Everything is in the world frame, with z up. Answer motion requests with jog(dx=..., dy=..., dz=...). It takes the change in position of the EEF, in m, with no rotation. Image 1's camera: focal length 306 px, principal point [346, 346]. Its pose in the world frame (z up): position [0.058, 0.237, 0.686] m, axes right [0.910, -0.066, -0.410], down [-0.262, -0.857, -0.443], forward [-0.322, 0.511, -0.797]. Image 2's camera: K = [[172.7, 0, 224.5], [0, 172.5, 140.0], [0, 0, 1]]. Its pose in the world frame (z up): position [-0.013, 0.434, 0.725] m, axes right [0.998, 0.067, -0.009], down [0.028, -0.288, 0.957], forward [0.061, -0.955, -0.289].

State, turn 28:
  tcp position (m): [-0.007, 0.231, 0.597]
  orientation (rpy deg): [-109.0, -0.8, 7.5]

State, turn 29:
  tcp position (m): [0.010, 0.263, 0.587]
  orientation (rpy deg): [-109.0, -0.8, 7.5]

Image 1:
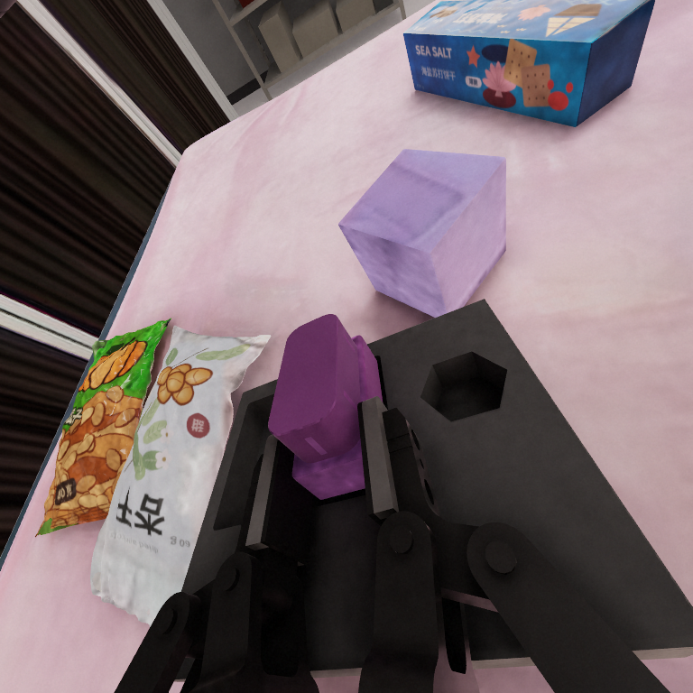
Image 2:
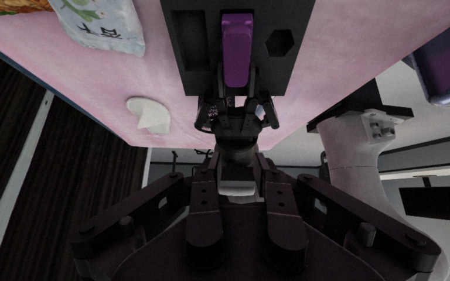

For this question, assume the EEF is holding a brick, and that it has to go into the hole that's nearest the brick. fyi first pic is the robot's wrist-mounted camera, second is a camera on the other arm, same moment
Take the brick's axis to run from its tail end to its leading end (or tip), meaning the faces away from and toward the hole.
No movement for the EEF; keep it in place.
jog(dx=0.000, dy=0.000, dz=0.000)
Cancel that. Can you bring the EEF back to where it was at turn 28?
jog(dx=-0.017, dy=-0.032, dz=0.010)
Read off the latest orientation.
[-109.0, -0.8, 7.5]
